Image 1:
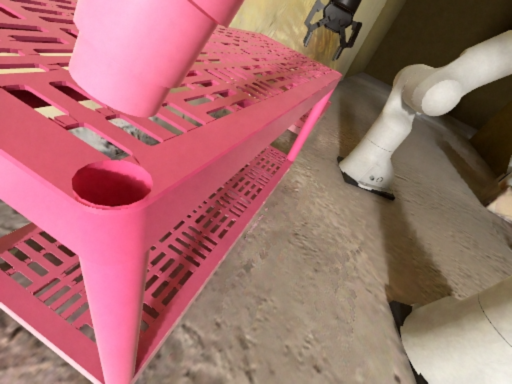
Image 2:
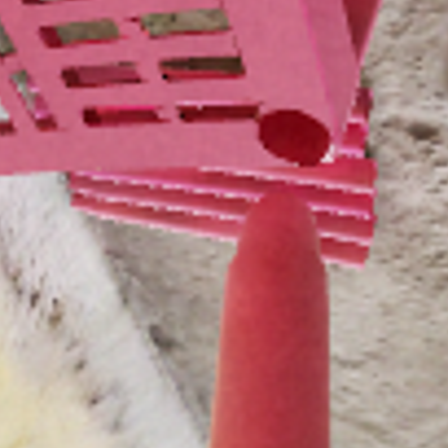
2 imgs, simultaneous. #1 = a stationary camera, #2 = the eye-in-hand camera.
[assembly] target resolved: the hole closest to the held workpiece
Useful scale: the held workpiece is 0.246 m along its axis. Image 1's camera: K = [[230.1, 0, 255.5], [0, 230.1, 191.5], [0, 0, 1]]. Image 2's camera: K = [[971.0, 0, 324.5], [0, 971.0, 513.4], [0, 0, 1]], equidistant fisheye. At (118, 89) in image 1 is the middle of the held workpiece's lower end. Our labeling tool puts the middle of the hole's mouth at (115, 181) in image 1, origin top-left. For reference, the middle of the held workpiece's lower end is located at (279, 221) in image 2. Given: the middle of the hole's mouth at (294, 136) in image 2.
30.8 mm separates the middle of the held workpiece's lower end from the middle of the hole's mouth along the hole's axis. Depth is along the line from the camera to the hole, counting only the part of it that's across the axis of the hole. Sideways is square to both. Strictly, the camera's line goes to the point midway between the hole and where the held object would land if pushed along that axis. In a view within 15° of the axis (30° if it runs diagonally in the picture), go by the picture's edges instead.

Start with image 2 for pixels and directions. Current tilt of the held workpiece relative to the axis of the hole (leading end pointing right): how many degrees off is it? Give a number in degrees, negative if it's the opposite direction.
-8
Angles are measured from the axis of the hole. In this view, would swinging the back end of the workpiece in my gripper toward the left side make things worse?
No
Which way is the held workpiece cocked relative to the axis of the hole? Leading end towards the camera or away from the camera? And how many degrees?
Away, 18°
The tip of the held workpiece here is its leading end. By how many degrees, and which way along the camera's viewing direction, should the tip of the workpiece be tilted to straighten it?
18° toward the camera
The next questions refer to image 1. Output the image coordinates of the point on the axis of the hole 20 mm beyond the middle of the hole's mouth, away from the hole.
(113, 124)
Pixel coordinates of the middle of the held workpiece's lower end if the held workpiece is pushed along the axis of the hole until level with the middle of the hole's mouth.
(119, 189)
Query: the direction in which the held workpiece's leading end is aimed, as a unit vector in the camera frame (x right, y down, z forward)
[-0.63, 0.64, 0.44]
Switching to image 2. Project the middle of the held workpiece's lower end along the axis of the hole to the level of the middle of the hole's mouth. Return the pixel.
(306, 140)
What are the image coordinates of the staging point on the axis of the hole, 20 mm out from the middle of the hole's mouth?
(276, 187)
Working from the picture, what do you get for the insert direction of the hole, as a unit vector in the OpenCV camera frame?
[0.21, -0.90, 0.38]
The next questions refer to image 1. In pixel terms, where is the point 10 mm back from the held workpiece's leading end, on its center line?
(136, 48)
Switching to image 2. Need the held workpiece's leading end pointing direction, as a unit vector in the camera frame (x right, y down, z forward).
[-0.01, -0.79, 0.61]
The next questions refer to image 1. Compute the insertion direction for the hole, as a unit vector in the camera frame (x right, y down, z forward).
[-0.35, 0.72, 0.60]
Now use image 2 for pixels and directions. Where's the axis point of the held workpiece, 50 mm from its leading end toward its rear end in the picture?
(274, 351)
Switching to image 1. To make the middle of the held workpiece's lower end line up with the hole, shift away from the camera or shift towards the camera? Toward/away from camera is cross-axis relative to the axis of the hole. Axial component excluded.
Away
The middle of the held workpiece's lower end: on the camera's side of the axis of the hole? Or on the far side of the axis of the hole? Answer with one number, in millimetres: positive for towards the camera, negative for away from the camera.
3.4
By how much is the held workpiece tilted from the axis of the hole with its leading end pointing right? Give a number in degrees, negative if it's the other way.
-19
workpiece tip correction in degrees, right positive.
19
